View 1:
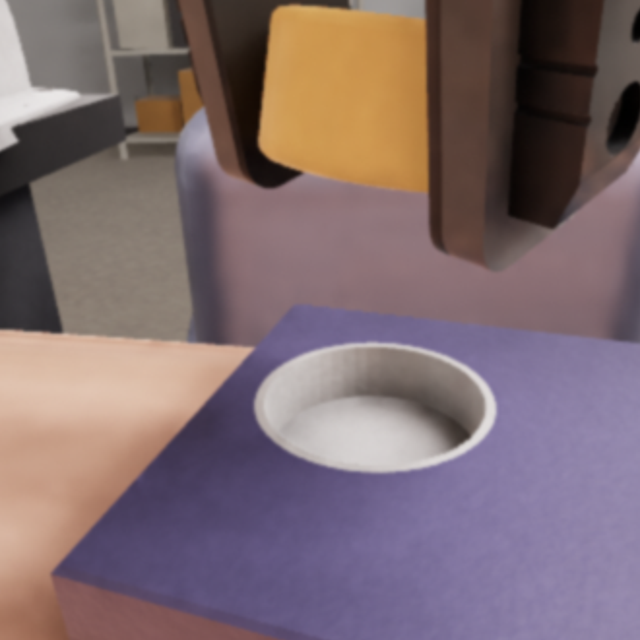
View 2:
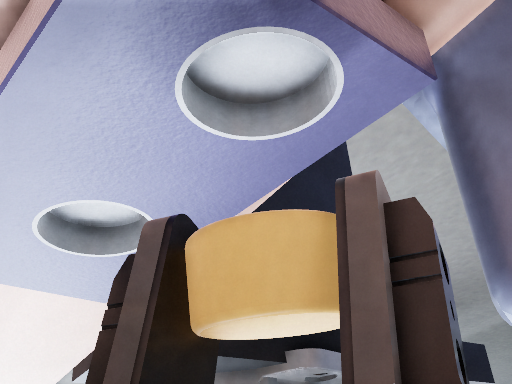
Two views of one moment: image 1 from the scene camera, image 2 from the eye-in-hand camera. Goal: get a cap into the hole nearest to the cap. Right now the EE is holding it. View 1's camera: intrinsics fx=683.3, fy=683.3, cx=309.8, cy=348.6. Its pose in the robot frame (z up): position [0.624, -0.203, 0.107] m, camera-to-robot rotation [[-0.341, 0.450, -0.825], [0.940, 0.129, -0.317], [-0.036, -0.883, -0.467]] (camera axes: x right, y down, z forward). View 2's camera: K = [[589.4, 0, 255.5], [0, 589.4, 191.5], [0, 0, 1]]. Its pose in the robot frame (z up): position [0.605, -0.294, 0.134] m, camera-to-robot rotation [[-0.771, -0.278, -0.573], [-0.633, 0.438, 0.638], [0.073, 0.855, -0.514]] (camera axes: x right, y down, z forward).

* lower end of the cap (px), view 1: (381, 168)
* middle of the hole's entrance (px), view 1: (373, 397)
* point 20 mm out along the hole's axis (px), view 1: (374, 270)
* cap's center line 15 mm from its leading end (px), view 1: (403, 36)
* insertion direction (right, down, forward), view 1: [0.04, 0.88, 0.47]
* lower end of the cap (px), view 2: (270, 236)
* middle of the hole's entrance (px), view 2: (259, 90)
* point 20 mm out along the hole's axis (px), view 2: (267, 170)
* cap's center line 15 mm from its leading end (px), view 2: (279, 319)
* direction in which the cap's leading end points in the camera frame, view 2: [-0.09, -0.93, 0.35]
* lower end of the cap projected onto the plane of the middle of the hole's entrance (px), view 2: (256, 92)
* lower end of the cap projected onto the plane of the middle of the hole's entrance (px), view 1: (378, 398)
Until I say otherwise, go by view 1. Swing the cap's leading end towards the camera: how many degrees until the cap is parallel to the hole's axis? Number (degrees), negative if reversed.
-5
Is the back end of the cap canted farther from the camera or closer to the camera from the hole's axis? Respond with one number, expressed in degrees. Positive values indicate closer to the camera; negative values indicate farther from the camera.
-5
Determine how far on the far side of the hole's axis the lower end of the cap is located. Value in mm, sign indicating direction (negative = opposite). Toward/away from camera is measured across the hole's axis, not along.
-0.3
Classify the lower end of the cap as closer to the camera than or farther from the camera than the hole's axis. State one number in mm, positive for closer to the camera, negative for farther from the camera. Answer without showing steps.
0.3
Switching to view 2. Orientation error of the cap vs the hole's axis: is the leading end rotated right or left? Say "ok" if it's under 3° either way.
ok
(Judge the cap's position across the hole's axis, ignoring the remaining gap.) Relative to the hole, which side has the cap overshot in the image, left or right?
Left
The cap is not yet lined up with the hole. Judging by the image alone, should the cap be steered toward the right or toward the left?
Toward the right
